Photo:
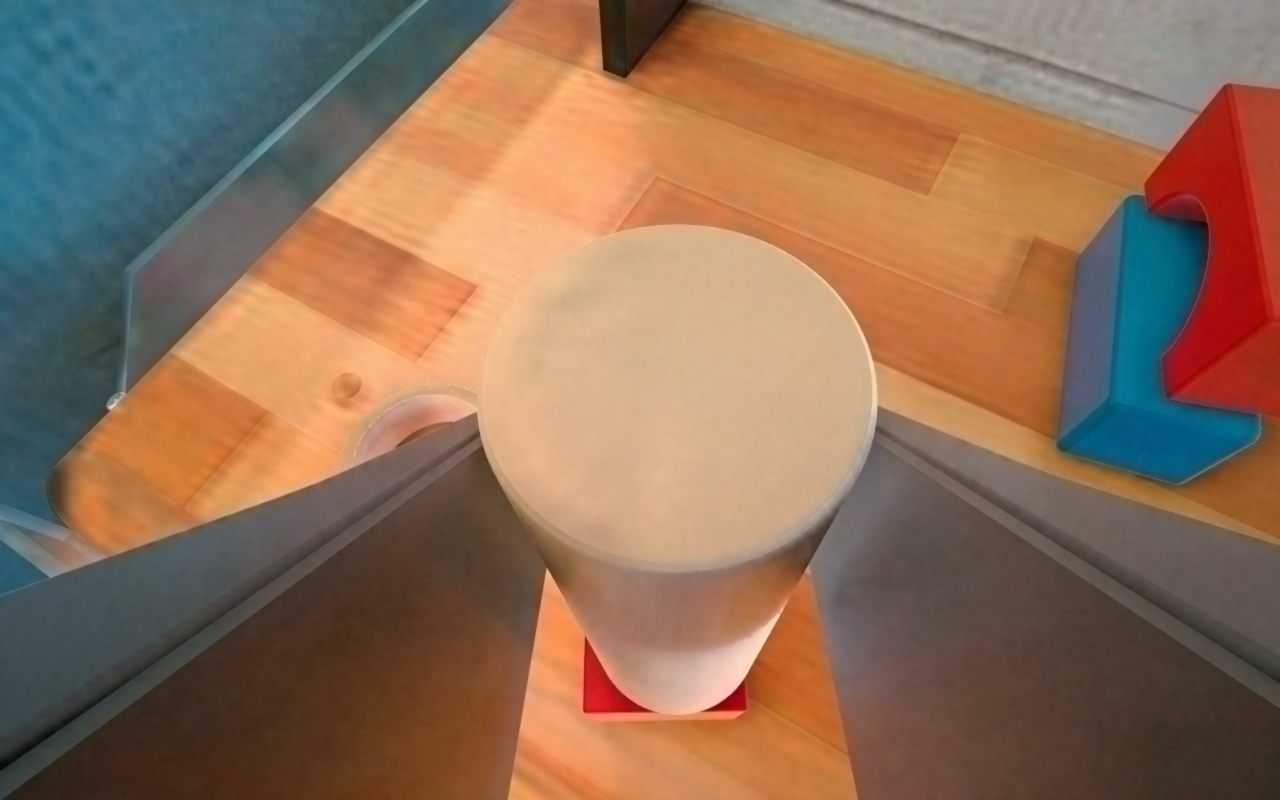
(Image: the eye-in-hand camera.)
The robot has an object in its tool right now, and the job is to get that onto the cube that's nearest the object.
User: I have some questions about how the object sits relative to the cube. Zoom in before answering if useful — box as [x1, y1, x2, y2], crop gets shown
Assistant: [510, 270, 980, 740]
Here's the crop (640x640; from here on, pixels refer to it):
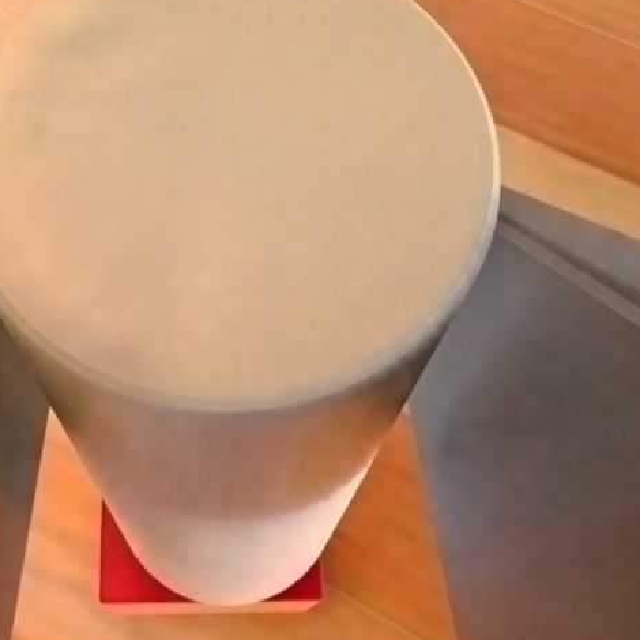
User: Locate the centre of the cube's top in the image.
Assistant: (208, 488)
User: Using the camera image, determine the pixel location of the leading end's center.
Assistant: (225, 487)
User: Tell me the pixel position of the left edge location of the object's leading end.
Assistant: (116, 488)
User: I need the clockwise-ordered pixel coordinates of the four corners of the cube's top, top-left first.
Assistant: (102, 385), (309, 381), (325, 601), (97, 605)
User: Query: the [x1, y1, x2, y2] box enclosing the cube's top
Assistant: [97, 381, 325, 605]
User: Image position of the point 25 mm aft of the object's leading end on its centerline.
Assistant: (225, 440)
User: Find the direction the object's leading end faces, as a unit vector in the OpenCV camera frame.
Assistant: [0.04, 0.48, 0.88]
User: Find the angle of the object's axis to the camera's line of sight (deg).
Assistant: 11.3°
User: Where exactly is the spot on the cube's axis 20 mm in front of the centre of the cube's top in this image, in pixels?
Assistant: (205, 458)
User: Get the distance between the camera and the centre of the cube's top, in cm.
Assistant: 13.8 cm
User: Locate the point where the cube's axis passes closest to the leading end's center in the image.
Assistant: (208, 485)
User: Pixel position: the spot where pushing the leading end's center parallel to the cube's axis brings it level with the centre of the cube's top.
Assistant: (225, 489)
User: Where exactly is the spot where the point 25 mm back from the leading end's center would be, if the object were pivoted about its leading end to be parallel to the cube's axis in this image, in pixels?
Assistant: (226, 447)
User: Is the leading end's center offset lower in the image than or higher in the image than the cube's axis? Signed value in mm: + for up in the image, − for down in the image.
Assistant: -0.2
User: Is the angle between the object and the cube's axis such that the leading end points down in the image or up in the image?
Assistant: down
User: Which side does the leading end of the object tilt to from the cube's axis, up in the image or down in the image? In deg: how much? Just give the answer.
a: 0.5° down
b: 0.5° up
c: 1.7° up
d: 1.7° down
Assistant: d
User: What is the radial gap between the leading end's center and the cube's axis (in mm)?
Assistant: 2.3 mm
